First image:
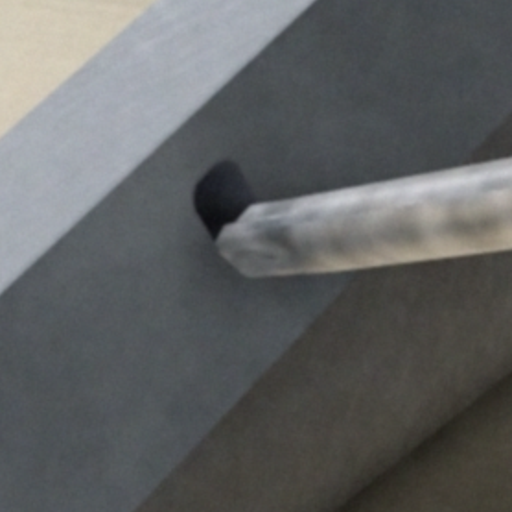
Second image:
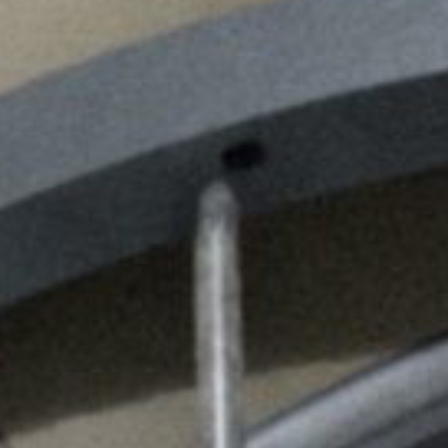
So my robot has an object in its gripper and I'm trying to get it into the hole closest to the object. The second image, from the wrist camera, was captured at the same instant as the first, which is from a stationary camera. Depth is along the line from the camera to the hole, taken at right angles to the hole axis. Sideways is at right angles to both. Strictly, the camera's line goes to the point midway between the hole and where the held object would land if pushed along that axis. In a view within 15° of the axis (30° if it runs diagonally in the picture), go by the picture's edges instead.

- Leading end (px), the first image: [222, 245]
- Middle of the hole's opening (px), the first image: [225, 202]
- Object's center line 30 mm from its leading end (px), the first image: [445, 210]
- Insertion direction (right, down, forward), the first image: [-0.57, 0.07, 0.82]
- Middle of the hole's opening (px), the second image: [244, 156]
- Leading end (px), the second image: [219, 182]
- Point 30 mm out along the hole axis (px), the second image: [310, 282]
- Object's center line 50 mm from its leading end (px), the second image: [223, 412]
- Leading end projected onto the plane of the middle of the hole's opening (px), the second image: [213, 172]
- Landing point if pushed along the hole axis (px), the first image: [198, 249]

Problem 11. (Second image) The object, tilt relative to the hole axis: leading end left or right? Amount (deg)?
Right, 13°

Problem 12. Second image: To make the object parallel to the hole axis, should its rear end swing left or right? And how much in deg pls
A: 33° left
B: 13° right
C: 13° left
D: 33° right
B

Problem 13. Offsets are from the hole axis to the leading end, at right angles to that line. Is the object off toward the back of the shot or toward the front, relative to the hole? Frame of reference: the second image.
Toward the back

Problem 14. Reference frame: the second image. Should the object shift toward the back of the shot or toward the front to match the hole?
Toward the front

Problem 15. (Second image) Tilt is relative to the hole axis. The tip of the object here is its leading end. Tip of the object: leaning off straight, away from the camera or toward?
Away
